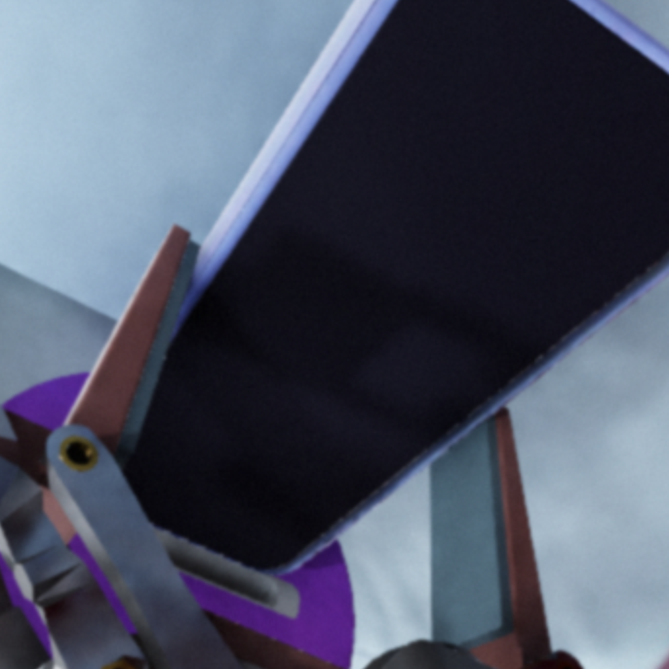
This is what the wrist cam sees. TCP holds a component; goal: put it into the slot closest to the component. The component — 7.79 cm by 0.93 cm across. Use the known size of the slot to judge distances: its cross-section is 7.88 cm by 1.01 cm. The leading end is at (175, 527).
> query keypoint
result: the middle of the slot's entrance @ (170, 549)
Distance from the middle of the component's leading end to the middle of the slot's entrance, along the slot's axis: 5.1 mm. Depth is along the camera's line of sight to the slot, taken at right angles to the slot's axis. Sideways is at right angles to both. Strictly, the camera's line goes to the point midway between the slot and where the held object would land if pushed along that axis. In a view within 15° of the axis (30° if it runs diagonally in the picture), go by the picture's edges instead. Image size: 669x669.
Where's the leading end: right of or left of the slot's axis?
left
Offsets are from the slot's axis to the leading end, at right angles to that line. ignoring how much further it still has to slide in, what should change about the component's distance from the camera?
make it closer
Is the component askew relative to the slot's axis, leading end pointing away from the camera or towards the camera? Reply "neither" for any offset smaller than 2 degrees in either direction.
towards
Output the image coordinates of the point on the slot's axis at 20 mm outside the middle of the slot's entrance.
(198, 520)
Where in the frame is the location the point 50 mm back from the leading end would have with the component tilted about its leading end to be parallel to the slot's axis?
(257, 440)
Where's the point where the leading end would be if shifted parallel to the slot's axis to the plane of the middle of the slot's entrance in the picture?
(168, 534)
